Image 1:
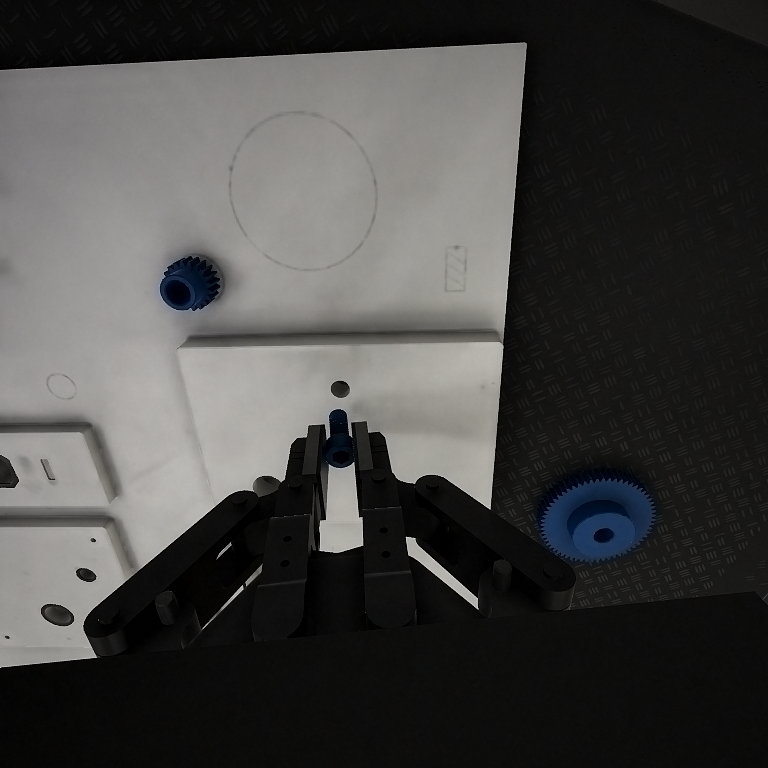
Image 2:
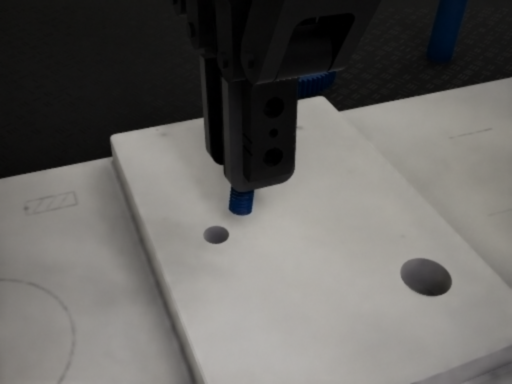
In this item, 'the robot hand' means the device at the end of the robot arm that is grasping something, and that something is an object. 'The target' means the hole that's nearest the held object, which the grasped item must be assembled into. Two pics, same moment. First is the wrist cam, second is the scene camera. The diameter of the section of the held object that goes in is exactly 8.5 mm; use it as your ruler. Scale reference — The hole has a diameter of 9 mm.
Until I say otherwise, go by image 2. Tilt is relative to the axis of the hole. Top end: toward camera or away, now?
away
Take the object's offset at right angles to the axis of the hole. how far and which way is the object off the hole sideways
8.4 mm right
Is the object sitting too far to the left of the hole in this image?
No
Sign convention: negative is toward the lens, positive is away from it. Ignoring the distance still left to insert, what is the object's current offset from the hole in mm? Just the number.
2.6
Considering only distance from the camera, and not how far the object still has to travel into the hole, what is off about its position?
It is too far from the camera
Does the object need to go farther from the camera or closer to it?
Closer to the camera, by 2.6 mm.
